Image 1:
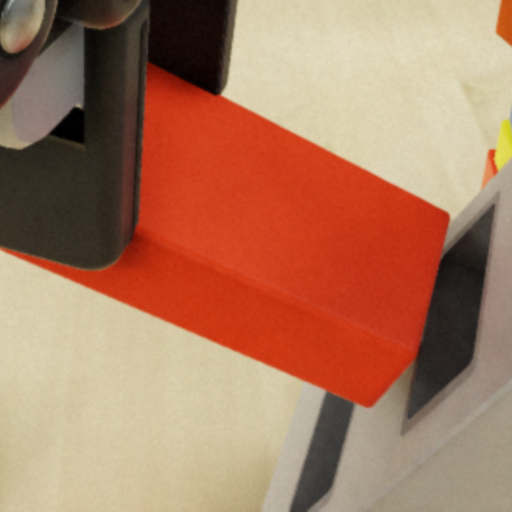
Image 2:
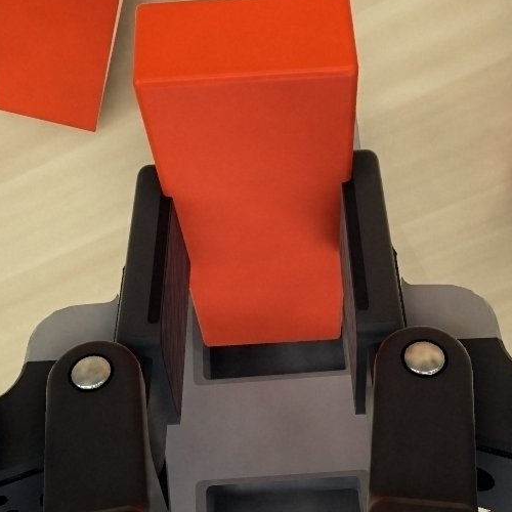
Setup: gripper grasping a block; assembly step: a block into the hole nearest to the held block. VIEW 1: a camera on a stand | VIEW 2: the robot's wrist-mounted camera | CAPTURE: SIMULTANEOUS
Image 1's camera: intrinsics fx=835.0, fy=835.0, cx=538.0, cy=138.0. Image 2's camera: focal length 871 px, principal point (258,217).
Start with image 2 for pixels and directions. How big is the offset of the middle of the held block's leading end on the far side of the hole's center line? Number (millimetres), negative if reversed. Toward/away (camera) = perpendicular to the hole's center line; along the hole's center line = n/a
4.1
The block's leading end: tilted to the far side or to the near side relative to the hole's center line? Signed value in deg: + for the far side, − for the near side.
-3
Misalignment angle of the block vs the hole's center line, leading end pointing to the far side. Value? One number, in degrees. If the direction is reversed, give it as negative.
-3
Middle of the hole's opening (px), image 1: (453,304)
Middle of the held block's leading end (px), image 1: (414,306)
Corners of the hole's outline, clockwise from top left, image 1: (495,200), (472,362), (405,422), (439,260)
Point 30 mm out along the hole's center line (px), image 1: (270,209)
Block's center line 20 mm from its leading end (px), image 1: (291,247)
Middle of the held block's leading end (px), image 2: (271,313)
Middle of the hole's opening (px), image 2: (273,337)
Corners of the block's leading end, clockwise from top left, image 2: (204,287), (335,279), (340,340), (204,348)
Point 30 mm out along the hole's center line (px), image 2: (264,285)
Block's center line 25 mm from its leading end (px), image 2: (265,259)
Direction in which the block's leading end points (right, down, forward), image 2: [0.05, 0.51, 0.86]
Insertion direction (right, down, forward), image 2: [0.07, 0.45, 0.89]
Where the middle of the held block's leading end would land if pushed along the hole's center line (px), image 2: (272,320)
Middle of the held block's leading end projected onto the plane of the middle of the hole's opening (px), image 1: (439,318)
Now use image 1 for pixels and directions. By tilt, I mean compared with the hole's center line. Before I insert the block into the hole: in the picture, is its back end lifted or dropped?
Dropped
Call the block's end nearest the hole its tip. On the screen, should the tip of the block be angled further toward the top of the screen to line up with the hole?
No
